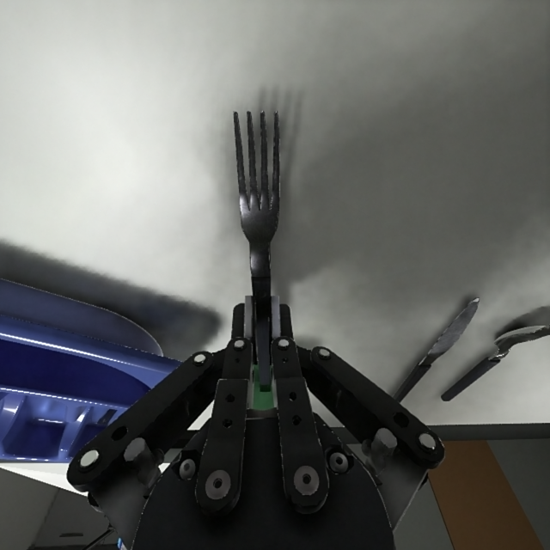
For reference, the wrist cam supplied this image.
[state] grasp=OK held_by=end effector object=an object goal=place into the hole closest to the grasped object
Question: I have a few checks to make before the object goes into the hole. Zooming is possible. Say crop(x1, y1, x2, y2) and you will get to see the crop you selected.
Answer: crop(210, 310, 310, 410)
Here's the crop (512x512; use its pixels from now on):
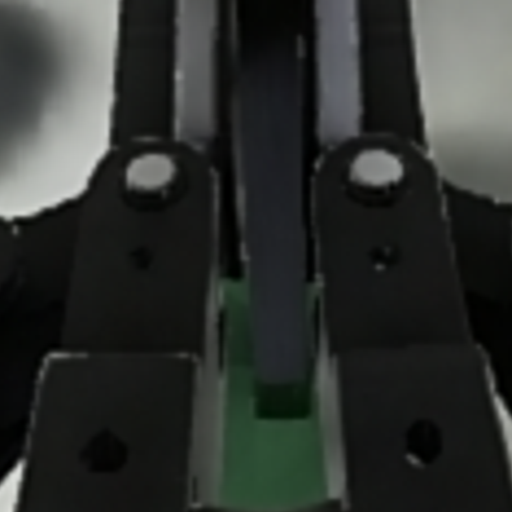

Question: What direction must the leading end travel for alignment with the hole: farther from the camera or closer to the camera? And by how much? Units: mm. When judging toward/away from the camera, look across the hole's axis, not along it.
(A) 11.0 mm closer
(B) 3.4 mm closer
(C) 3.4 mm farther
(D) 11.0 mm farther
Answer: B

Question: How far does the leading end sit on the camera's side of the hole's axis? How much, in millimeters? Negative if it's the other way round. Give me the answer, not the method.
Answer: -3.4

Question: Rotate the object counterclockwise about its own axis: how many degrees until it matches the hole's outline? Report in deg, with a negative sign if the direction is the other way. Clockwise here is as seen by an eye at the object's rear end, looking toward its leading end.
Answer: -1

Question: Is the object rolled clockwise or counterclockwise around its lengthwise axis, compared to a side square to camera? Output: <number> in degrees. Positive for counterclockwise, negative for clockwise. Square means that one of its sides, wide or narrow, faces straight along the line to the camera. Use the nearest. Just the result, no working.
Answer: -3

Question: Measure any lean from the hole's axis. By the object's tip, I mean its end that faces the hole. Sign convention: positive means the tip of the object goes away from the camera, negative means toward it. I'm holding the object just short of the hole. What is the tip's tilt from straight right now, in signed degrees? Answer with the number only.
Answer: -8
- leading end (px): (282, 366)
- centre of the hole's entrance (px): (282, 392)
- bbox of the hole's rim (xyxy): [251, 364, 313, 420]
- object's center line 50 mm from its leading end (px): (275, 170)
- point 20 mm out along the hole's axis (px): (280, 338)
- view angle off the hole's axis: 23 deg
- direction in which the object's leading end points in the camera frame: [0.00, 0.81, 0.59]
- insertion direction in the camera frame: [-0.01, 0.72, 0.70]
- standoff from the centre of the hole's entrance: 1.9 mm
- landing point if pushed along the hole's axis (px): (282, 371)
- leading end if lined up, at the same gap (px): (282, 387)
